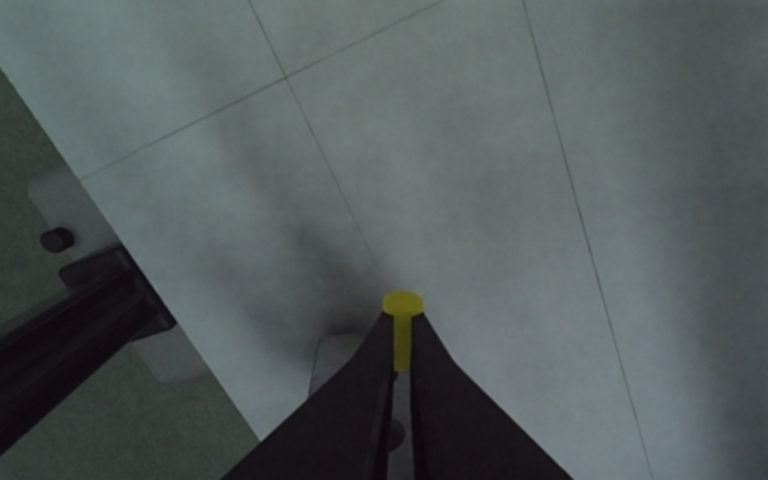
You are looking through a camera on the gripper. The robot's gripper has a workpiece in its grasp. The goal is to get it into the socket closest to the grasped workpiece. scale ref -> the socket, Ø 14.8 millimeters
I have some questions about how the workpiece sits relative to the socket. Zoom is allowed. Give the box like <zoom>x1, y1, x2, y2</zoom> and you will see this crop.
<zoom>240, 220, 500, 480</zoom>
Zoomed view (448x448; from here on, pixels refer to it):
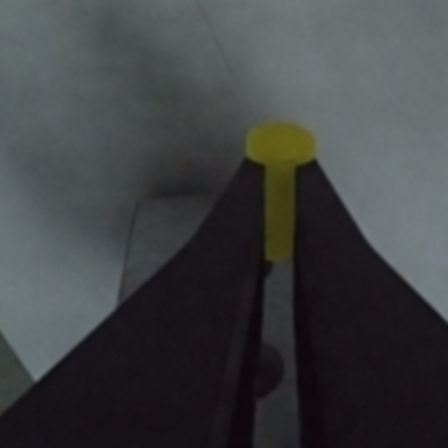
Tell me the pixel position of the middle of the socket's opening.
(247, 368)
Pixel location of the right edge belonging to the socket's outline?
(285, 364)
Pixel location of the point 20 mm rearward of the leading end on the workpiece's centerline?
(280, 159)
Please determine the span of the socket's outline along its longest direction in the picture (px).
74 px
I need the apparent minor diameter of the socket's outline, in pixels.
61 px
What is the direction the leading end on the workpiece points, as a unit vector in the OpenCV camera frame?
[-0.04, 0.92, 0.39]
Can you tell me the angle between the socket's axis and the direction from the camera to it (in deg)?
43°
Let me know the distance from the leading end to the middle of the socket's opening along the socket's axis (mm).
29.2 mm
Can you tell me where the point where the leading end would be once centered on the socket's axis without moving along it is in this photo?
(235, 247)
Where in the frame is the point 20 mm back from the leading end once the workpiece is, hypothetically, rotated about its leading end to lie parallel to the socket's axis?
(266, 156)
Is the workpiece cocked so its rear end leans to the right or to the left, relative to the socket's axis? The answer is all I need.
Right
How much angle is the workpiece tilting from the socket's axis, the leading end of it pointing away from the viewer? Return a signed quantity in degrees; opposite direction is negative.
3
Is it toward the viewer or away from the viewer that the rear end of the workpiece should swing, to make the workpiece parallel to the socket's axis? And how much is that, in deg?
Away, 3°
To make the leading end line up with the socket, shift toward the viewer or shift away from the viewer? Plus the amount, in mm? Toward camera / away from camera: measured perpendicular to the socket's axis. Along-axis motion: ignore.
Away, 2.8 mm
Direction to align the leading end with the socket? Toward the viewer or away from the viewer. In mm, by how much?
Away, 2.8 mm
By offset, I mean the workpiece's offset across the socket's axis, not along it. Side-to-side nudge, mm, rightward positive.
-6.8 mm
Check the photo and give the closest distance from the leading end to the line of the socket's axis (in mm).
7.3 mm
